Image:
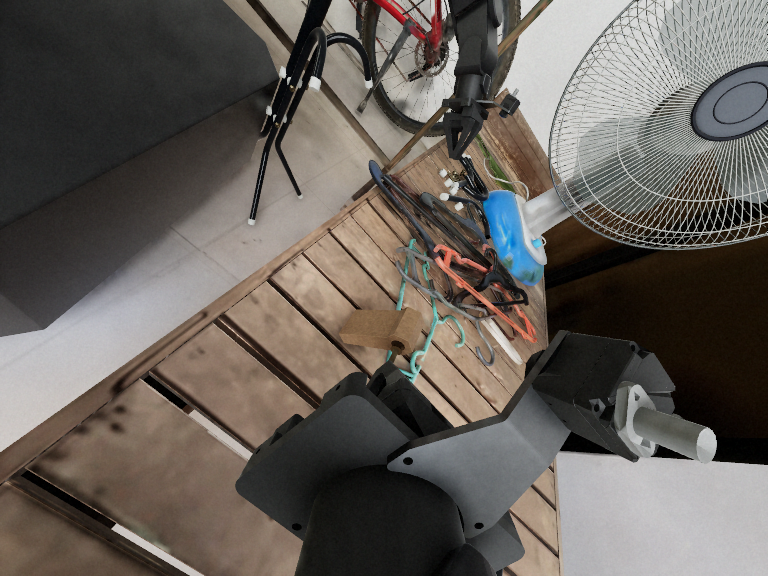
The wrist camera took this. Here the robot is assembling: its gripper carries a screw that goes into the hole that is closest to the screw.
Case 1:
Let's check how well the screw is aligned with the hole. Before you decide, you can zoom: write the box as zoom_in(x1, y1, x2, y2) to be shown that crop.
zoom_in(360, 300, 460, 400)
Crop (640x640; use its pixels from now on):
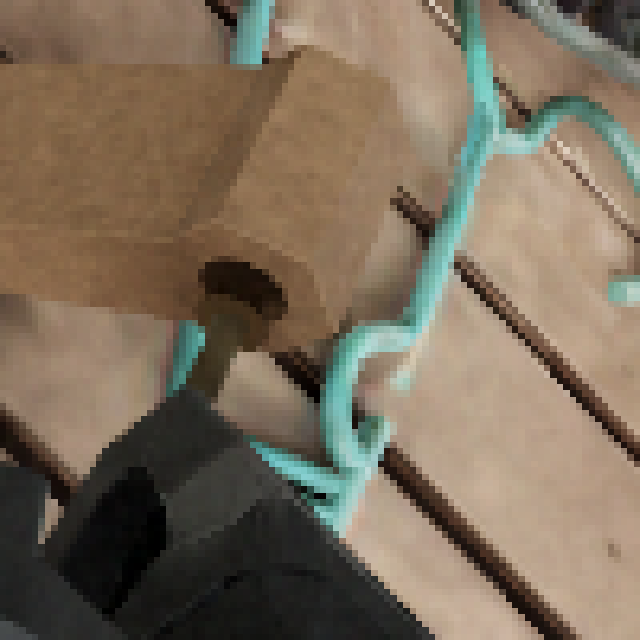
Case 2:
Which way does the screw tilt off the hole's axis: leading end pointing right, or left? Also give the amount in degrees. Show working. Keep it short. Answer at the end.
Leading end at [238, 307]
10 mm back along its center line: [212, 363]
If it were straight, that would be at [210, 367]
The difference has a component of 0.2 px right
At about 7.95 px/mm, that's 0.2 / 7.95 = 0.0 mm
Its tail end leans asin(0.0 / 10) = 0° that way
Answer: 0°
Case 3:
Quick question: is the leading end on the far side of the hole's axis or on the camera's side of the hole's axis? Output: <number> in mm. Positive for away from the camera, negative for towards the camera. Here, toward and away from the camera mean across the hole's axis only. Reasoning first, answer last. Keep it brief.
Leading end at [238, 307], hole at [243, 291]
Gap along the axis ≈ 0.5 mm
Pushed straight in, it lands at [240, 304]
Its miss has a component of 13.2 px away from the camera
Scale that way ≈ 4.32 px/mm
Offset = 13.2 / 4.32 = 3.1 mm
Answer: 3.1
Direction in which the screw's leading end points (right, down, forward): [0.38, -0.54, 0.75]
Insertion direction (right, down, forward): [0.40, -0.60, 0.69]
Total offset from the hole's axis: 3.1 mm
